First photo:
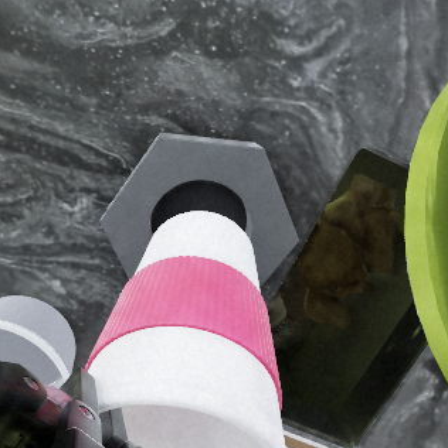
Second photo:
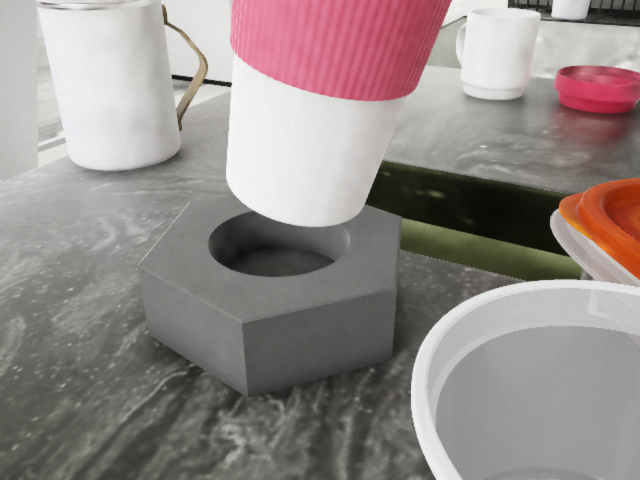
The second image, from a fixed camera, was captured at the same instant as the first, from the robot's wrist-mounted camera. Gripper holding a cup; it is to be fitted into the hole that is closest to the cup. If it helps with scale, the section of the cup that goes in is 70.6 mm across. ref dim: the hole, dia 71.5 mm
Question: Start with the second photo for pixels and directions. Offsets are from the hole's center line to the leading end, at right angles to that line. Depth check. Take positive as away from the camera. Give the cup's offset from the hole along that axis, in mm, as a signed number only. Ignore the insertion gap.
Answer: -1.6
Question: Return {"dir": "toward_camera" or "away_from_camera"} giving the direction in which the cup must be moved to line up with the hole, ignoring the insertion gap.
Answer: {"dir": "away_from_camera"}
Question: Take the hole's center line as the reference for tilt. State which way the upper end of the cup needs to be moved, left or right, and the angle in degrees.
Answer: Left, 12.1 degrees
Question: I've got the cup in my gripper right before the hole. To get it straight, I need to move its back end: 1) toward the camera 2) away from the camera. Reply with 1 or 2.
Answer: 2
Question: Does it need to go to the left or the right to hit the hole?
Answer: left
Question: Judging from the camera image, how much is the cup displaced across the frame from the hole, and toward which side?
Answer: 9.2 mm toward the right
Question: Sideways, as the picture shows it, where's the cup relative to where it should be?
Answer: Too far right
